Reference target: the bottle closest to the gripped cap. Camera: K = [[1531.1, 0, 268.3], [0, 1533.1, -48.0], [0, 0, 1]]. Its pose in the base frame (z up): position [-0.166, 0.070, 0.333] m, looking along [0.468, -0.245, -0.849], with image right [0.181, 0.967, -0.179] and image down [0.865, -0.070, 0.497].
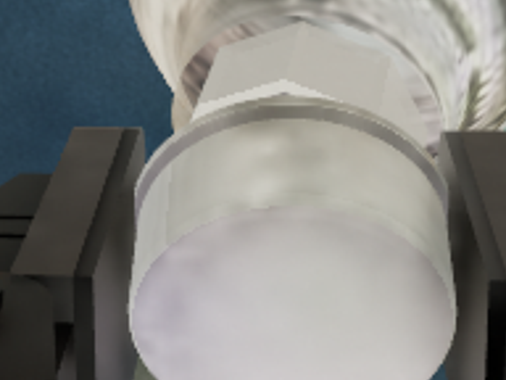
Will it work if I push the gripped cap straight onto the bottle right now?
No. Swing the gripped cap's tail end 10° to the left, pivoting on its leading end. Move the gripped cap 2.0 mm away from the viewer. Then push it straight on.
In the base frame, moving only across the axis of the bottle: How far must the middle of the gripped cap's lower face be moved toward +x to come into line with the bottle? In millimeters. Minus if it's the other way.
1.5
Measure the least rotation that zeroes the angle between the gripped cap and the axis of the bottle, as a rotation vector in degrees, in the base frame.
[9, -4, 0]
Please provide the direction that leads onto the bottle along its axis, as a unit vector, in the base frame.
[0.00, 0.00, -1.00]
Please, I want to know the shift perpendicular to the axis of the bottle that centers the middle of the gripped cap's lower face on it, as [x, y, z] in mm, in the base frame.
[1.5, -1.6, 0.0]
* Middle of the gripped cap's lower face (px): (291,220)
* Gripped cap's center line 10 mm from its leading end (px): (291,295)
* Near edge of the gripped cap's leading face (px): (325,96)
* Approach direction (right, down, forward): [0.18, -0.50, 0.85]
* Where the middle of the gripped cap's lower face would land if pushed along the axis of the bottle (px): (304,171)
